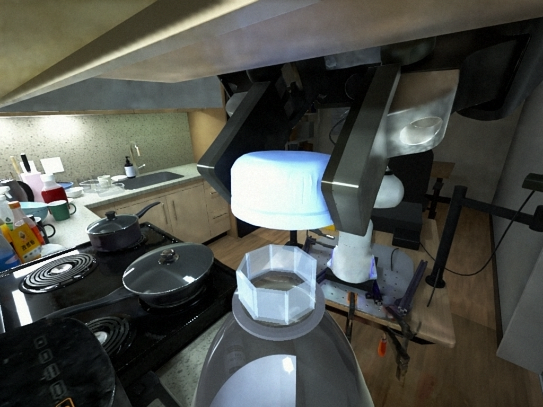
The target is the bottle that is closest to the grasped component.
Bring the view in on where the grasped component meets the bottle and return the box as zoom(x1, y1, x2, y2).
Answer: zoom(160, 150, 390, 380)
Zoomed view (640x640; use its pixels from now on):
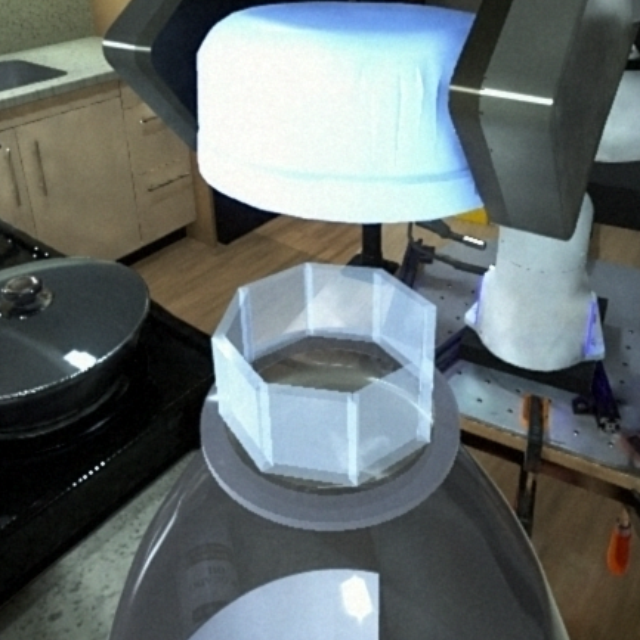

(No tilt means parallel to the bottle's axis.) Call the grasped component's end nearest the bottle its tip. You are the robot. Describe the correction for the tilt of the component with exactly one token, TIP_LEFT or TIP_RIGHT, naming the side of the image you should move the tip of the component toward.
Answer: TIP_RIGHT

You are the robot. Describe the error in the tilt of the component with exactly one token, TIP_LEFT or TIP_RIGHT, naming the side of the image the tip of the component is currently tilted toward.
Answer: TIP_LEFT

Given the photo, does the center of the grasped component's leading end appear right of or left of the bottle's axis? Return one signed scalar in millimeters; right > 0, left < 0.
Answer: 3.4

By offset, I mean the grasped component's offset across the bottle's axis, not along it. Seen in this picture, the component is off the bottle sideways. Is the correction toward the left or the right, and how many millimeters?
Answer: Toward the left, 3.4 mm

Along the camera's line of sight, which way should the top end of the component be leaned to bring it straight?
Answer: Toward the camera

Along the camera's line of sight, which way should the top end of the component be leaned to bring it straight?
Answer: Toward the camera

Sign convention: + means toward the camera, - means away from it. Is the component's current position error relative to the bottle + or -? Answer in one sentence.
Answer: The error is +.

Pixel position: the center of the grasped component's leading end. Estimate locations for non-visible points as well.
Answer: [354, 160]

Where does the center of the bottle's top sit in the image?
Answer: [326, 321]

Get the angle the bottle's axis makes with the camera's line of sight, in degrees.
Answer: 54 deg

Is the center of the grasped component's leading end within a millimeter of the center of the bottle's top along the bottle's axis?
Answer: no

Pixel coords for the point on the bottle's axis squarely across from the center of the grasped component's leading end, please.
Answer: [322, 156]

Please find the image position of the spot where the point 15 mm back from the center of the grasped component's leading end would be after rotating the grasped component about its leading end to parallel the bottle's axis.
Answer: [353, 16]
